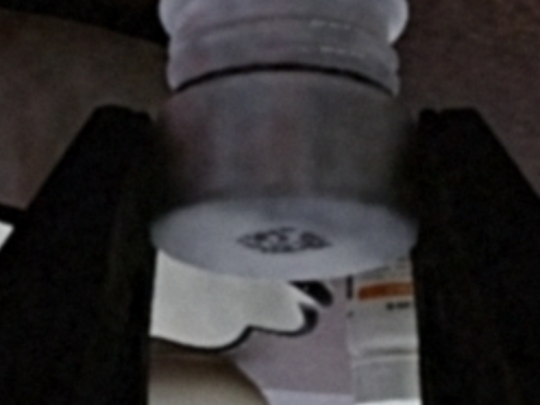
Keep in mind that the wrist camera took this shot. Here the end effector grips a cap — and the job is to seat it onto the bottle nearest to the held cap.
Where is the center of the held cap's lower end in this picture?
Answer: [284, 131]
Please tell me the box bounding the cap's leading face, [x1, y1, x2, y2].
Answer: [152, 69, 416, 181]
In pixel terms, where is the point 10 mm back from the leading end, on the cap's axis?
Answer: [283, 225]
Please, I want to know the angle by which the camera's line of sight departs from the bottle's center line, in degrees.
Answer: 68
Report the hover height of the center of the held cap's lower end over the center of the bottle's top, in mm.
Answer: 2.0
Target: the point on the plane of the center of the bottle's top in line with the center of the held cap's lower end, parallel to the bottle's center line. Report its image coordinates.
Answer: [284, 113]
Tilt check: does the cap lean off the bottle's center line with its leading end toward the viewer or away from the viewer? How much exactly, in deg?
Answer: 5° away
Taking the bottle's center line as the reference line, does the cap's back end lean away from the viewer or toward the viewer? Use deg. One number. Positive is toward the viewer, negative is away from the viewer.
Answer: 5
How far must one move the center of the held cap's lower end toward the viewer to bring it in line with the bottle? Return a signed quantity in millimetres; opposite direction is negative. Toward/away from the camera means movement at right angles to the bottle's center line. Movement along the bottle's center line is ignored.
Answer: -0.3
